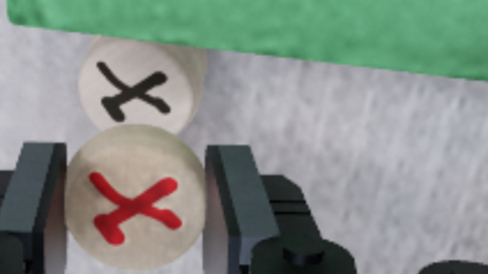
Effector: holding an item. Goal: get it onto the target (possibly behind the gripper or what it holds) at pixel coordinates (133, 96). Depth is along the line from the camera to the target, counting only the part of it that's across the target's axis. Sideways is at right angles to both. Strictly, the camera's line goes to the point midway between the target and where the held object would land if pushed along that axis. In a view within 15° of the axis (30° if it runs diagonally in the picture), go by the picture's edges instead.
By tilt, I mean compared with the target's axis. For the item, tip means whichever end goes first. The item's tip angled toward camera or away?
away

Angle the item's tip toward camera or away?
toward

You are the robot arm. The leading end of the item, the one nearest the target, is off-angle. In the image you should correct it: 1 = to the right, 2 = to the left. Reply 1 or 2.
1

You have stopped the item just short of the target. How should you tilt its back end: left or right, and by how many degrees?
Left, 10°

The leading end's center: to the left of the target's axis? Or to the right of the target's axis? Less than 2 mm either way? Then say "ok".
Right

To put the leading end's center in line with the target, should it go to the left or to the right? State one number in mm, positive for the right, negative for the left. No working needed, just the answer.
-8

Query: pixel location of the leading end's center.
x=135, y=184

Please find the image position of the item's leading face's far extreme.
x=107, y=240

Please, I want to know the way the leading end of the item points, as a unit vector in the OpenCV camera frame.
[0.06, -0.37, 0.93]

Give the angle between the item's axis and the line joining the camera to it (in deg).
25°

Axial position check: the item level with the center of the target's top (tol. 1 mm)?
No

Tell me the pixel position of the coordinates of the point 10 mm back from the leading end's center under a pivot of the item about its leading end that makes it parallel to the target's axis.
x=119, y=216

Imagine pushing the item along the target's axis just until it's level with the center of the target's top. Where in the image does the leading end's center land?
x=171, y=112

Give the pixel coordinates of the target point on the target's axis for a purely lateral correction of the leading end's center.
x=92, y=165
